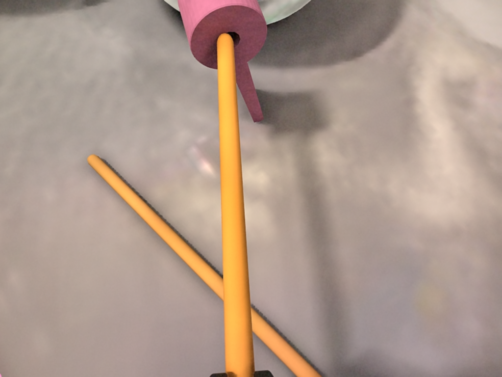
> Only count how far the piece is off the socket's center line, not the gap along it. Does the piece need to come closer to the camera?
No.
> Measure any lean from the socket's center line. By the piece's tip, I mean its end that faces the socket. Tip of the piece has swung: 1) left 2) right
2
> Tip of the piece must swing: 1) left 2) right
1
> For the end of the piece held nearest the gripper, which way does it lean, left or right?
left
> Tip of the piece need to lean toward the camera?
Yes
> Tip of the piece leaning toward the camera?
No
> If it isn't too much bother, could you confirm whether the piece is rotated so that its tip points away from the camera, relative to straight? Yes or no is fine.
Yes
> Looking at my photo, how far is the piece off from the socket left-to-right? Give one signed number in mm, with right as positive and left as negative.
-1.4 mm
